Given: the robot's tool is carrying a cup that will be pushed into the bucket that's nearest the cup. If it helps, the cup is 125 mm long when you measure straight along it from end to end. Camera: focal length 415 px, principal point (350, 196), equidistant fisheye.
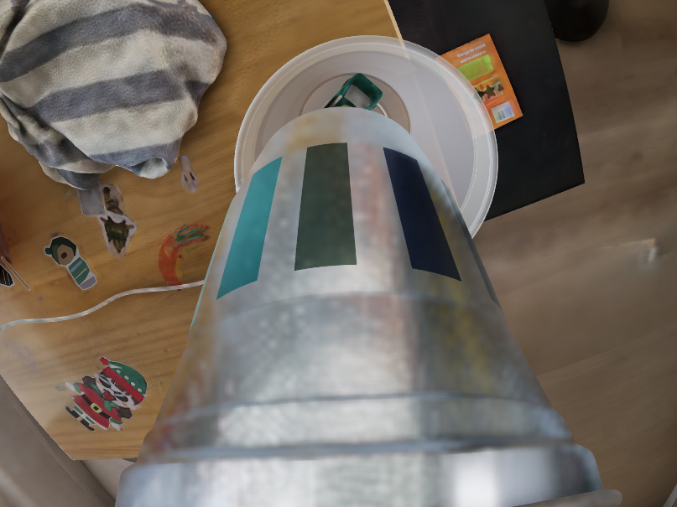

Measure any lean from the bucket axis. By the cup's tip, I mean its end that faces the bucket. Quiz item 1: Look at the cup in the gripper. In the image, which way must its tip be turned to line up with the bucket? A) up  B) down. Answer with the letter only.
B
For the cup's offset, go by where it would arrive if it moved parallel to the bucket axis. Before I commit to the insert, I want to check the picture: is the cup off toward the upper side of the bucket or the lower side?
It's off toward the upper side in the picture.
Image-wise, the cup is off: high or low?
High
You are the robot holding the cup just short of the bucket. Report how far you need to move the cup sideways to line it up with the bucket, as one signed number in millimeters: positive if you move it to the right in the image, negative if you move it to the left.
+12.3 mm
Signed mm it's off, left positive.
12.3 mm
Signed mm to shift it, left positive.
-12.3 mm
